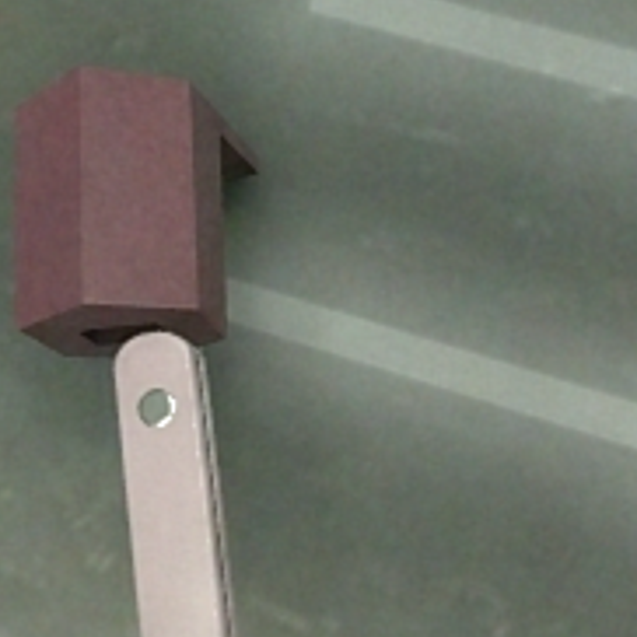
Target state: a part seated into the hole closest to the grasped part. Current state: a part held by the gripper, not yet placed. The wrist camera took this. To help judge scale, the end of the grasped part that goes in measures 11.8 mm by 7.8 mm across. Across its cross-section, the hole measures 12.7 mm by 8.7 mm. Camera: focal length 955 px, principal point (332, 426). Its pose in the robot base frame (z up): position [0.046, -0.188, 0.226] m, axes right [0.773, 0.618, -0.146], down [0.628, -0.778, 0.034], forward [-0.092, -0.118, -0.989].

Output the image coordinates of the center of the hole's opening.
(126, 334)
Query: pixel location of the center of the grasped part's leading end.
(157, 337)
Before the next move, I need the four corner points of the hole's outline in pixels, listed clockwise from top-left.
(75, 331), (155, 322), (174, 338), (98, 346)
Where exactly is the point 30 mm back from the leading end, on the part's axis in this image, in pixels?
(179, 540)
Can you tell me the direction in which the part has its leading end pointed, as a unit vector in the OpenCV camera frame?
[-0.14, -0.97, 0.19]
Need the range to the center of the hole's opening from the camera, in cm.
15.2 cm
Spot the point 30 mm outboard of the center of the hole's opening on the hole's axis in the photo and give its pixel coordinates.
(130, 528)
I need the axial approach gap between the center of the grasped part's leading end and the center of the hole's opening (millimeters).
2.8 mm
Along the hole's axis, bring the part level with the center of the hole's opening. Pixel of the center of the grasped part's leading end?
(157, 319)
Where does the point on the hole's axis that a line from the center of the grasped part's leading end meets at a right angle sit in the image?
(126, 352)
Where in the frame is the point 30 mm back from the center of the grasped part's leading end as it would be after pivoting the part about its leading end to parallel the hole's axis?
(163, 541)
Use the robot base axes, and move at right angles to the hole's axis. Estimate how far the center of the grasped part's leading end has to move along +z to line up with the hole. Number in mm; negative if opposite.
-5.5
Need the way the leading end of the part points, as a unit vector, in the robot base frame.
[-0.73, 0.65, -0.20]
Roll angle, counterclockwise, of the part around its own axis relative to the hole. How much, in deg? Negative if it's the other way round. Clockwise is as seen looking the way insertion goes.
1
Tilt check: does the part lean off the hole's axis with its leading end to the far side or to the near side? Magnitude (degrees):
far side, 1 degree
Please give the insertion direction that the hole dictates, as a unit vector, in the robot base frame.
[-0.68, 0.70, -0.21]
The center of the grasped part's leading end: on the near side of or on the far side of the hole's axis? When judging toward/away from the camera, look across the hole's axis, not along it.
near side
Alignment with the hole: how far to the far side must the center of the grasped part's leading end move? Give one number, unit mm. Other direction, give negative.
7.7
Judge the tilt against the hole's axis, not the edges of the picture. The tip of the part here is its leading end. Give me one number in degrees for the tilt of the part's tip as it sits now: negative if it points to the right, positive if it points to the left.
+4°
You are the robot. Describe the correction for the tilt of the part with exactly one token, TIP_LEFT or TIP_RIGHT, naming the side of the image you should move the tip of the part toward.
TIP_RIGHT
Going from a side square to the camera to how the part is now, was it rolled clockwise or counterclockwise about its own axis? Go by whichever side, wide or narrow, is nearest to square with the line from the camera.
counterclockwise
